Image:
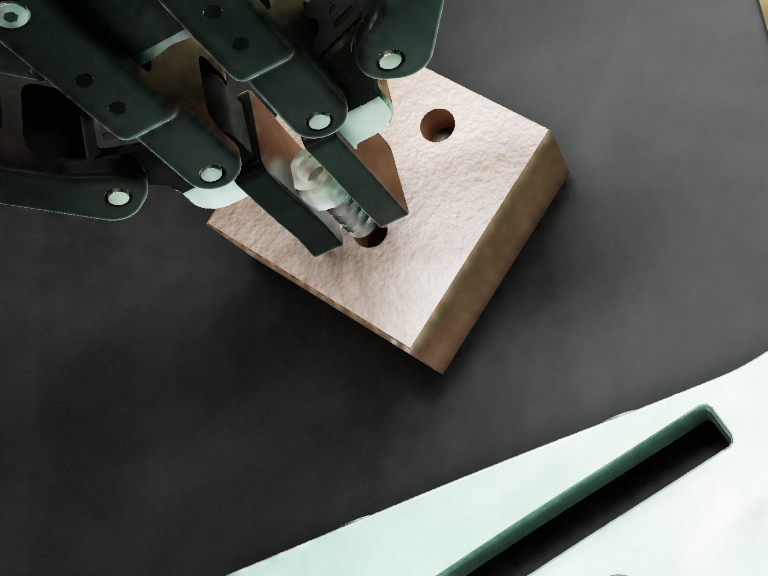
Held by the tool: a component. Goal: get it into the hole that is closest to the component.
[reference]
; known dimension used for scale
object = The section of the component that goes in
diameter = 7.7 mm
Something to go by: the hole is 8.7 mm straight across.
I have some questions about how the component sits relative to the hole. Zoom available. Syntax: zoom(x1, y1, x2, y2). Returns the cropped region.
zoom(280, 150, 450, 320)
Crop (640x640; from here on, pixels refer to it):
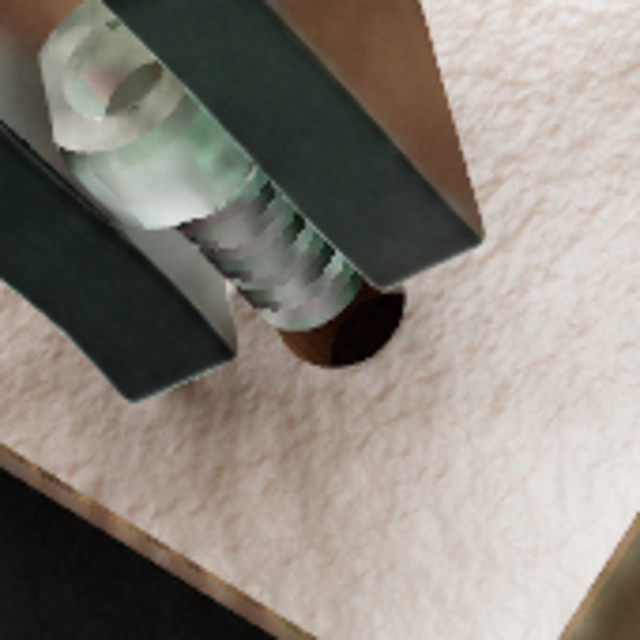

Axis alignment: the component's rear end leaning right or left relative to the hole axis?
Left

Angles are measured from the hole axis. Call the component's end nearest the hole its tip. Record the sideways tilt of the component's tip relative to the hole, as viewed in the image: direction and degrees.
Right, 8°

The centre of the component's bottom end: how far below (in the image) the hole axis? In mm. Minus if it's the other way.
2

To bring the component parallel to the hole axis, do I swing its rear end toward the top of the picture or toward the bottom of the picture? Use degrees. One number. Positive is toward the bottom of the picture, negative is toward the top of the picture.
11

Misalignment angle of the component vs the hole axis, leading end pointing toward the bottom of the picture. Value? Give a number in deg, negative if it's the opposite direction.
11
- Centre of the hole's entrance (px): [339, 302]
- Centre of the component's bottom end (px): [309, 273]
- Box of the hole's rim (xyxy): [273, 236, 406, 368]
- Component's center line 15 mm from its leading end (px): [195, 152]
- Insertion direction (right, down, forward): [0.30, 0.26, 0.92]
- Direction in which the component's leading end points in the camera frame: [0.43, 0.42, 0.80]
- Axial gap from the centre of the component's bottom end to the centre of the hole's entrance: 11 mm
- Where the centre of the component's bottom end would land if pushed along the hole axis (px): [364, 328]
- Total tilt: 14 degrees
